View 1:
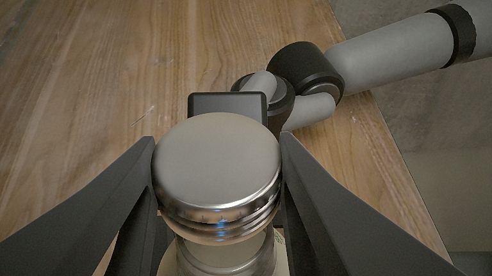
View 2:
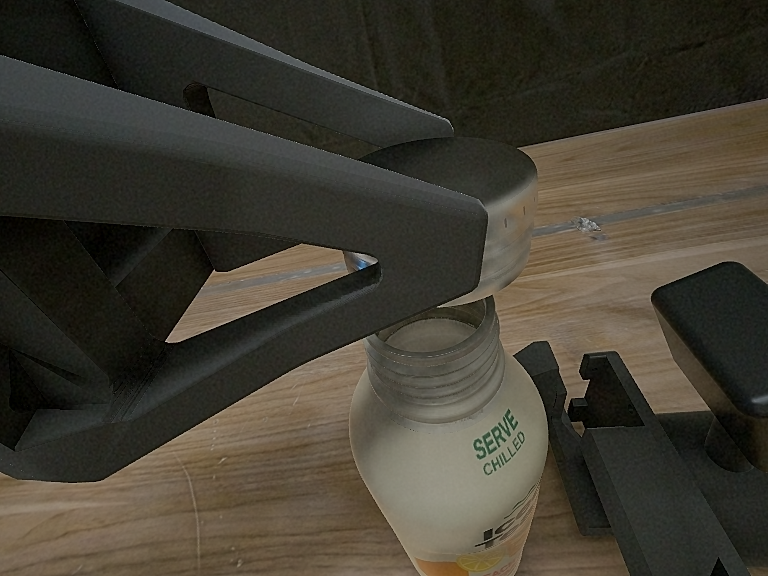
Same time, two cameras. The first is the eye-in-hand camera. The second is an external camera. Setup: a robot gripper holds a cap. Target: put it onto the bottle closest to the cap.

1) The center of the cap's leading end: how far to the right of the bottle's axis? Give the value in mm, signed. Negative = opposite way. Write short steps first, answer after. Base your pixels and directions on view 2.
Leading end at [433, 245], bottle at [424, 304]
Gap along the axis ≈ 16.2 mm
Pushed straight on, it lands at [439, 300]
Its miss has a component of 15.4 px right
Scale that way ≈ 4.1 px/mm
Offset = 15.4 / 4.1 = 3.8 mm
Answer: +3.8

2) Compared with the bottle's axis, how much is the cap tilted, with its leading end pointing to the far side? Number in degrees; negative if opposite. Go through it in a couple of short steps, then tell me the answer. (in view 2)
If it were straight, the cap would be seen about 56° from end-on
It's seen about 56° from end-on
Its rear end leans 56 - 56 = 0°
Answer: 0

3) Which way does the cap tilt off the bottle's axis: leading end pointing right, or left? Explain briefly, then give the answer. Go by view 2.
Leading end at [433, 245]
10 mm back along its center line: [431, 203]
If it were straight, that would be at [428, 204]
The difference has a component of 2.9 px right
At about 5.13 px/mm, that's 2.9 / 5.13 = 0.6 mm
Its rear end leans asin(0.6 / 10) = 3° that way, so its leading end points left
Answer: Left
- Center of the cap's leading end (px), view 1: [219, 189]
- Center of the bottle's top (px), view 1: [224, 225]
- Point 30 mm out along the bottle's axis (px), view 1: [220, 173]
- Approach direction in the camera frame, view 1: [0.00, 0.66, 0.75]
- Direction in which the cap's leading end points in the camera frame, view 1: [0.00, 0.70, 0.71]
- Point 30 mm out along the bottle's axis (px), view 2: [406, 191]
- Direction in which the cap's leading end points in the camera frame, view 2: [0.14, 0.76, 0.64]
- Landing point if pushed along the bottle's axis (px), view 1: [222, 215]

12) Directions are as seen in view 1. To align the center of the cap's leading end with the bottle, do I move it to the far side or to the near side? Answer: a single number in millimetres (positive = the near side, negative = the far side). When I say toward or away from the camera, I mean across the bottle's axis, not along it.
+3.8
